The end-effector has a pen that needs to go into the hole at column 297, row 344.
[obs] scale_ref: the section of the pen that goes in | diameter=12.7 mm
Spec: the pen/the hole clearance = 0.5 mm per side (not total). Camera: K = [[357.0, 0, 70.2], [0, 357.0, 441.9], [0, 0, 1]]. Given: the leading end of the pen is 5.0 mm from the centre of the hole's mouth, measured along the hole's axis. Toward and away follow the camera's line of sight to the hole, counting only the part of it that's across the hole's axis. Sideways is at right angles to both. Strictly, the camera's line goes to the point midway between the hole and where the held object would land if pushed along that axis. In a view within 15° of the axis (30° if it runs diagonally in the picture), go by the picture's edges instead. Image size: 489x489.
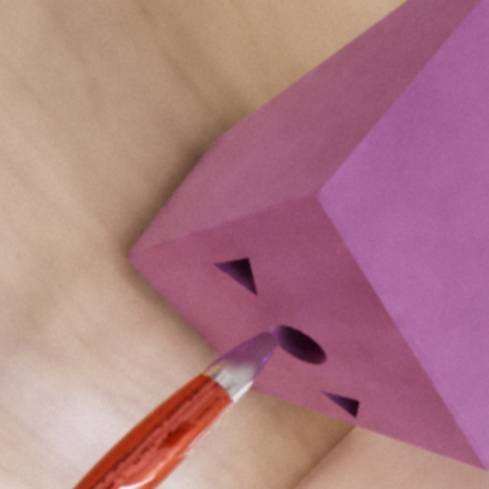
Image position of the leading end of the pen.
[271, 337]
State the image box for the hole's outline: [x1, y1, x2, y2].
[270, 324, 326, 364]
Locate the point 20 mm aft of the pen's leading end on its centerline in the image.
[198, 406]
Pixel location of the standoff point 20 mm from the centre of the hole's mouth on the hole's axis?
[234, 413]
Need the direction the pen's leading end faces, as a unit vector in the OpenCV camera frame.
[0.71, -0.70, -0.12]
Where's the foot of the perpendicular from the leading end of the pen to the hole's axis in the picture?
[280, 362]
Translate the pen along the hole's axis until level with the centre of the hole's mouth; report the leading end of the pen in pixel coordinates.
[288, 317]
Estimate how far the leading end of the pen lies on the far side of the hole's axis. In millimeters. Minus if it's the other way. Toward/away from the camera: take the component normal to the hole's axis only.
-9
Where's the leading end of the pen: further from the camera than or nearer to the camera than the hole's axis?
nearer
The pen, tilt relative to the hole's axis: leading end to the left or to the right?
right
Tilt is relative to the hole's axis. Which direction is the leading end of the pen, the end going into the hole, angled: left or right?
right
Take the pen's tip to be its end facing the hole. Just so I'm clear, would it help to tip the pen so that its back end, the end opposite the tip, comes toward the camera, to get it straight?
No
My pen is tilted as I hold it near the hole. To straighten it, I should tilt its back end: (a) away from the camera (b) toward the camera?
a
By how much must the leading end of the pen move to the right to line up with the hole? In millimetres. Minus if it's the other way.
5
